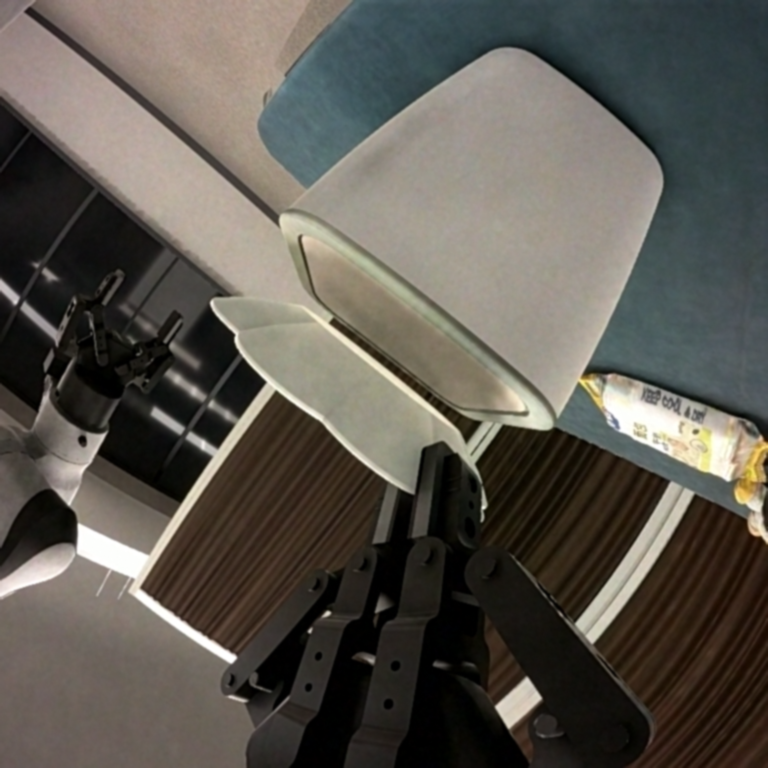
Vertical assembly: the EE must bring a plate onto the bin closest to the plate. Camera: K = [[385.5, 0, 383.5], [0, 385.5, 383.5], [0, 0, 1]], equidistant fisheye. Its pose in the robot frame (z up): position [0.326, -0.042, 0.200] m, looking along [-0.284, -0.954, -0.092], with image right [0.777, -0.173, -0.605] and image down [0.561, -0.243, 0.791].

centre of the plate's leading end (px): (380, 367)
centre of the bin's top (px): (399, 341)
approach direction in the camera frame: [0.60, -0.79, 0.09]
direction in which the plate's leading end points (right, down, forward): [0.63, -0.78, -0.06]
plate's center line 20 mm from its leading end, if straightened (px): (356, 399)
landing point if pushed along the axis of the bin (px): (398, 344)

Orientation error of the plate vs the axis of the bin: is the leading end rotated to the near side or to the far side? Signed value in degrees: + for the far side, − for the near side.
-8.7

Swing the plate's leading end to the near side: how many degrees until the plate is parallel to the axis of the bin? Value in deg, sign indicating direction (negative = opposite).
-8.7

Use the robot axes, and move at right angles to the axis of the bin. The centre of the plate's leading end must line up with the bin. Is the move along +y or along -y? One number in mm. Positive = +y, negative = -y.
5.8

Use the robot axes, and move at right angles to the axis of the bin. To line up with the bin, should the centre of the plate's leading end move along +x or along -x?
+x

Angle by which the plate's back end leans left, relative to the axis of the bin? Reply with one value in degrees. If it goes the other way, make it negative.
1.1

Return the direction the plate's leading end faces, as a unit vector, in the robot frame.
[0.07, 0.14, -0.99]

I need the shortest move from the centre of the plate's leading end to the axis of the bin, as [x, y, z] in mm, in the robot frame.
[1.4, 5.8, 0.0]

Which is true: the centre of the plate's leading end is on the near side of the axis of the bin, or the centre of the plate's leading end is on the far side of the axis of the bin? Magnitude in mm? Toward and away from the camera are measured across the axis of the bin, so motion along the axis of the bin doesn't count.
Unclear from this view: somewhere between 3.0 mm to the near side and 8.0 mm to the far side. A closer look or another angle would help.
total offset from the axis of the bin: 6.0 mm
